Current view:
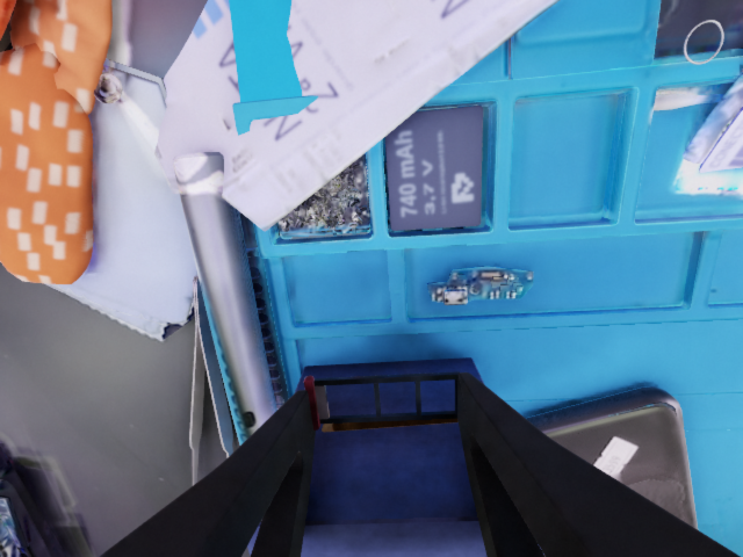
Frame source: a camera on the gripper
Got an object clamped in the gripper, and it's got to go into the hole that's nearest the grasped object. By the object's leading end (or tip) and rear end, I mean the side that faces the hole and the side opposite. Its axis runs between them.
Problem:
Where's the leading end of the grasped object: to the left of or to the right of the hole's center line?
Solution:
Left

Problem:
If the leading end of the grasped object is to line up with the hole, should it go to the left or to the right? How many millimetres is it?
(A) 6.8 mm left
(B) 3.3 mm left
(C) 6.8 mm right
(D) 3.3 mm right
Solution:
D

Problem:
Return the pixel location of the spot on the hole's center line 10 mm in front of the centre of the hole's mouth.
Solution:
(394, 398)

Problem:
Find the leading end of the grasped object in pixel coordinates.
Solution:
(385, 425)

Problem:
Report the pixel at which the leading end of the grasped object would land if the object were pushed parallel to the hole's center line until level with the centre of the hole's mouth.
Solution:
(387, 455)

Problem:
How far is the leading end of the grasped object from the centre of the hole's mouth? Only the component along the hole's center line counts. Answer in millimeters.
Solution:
10.7 mm

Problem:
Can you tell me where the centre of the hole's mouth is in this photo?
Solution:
(396, 424)

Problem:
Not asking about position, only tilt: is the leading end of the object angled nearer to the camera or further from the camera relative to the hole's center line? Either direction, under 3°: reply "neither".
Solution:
neither

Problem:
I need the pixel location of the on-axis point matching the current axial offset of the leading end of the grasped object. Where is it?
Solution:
(394, 396)

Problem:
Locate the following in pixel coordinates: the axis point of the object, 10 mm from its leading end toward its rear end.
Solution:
(382, 394)

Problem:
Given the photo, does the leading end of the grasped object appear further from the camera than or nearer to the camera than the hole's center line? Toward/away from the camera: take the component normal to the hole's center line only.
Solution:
Nearer

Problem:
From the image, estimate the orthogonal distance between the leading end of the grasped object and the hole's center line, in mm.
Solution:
12.5
